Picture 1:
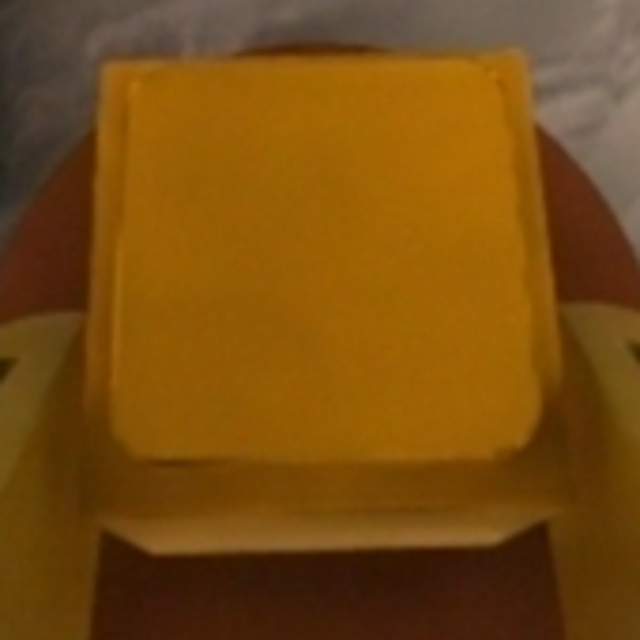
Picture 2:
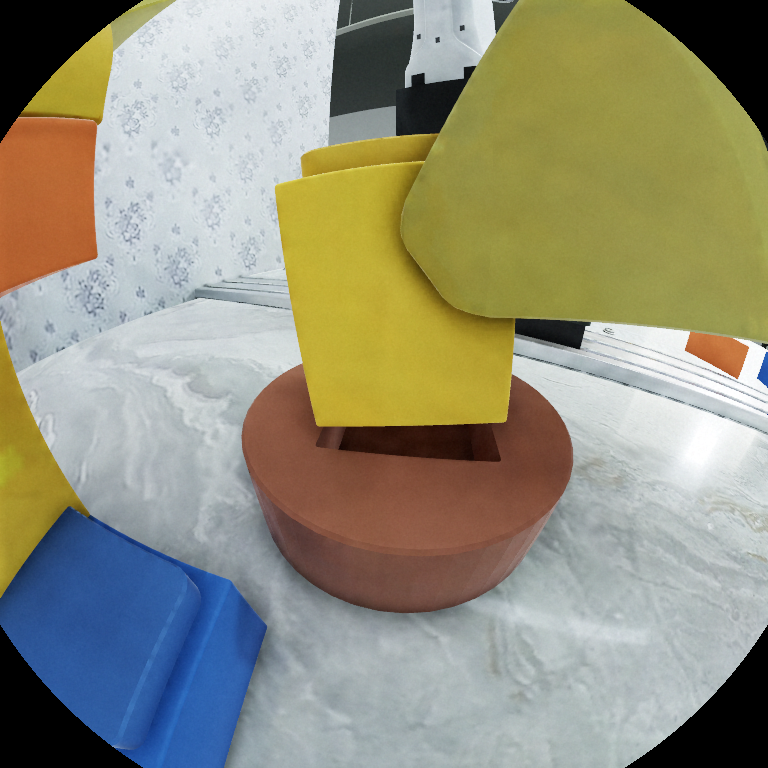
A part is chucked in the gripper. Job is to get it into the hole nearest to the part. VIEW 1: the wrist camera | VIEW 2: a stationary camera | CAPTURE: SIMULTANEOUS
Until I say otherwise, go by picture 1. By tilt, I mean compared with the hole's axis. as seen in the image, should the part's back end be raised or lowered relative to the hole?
it should be lowered.
